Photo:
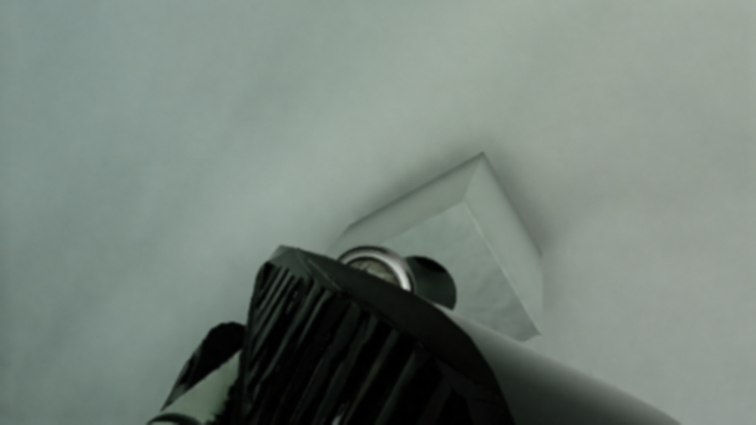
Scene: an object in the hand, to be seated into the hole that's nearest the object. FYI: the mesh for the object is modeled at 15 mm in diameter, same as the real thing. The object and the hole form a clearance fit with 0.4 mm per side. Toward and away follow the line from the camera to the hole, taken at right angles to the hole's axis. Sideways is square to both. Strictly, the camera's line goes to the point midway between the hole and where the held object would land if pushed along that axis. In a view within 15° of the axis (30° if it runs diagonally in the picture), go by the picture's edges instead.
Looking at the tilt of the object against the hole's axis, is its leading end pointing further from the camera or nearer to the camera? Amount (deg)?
2.6° further
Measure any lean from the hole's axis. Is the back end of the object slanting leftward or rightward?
It slants leftward.
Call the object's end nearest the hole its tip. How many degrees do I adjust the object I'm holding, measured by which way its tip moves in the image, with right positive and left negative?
-6.3°
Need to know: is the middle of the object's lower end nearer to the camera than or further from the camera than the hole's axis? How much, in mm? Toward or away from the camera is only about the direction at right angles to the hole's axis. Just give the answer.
7.5 mm nearer
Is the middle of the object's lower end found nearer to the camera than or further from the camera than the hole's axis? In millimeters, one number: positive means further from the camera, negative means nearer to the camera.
-7.5
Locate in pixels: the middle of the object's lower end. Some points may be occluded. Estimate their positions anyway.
(373, 286)
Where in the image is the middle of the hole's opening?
(417, 292)
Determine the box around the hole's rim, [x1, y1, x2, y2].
[379, 255, 456, 328]
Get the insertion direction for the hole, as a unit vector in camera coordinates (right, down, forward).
[0.24, -0.29, 0.93]
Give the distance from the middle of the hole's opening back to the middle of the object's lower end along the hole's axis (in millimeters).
20.7
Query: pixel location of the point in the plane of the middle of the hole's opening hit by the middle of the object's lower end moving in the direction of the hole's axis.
(399, 244)
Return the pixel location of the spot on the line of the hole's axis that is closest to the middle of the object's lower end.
(395, 342)
